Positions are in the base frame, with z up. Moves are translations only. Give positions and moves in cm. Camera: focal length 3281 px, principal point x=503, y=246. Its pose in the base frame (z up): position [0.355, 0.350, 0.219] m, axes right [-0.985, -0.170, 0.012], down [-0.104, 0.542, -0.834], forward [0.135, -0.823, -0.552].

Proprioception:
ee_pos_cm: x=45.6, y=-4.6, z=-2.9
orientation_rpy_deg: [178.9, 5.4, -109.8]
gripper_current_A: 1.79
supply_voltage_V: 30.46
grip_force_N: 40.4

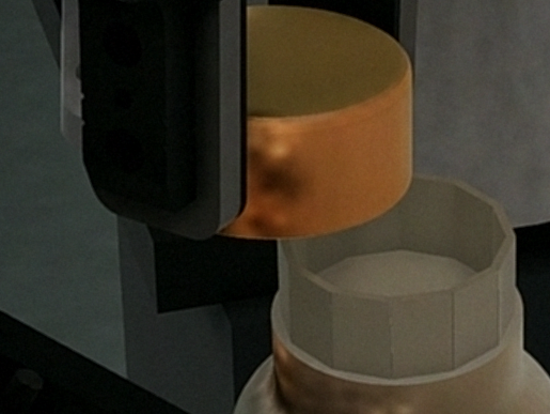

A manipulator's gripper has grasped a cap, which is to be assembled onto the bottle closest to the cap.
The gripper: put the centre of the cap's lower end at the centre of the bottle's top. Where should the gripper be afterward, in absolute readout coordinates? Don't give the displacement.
x=43.8, y=-4.5, z=-3.7
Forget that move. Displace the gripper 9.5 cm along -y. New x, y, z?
x=45.6, y=-14.1, z=-2.9
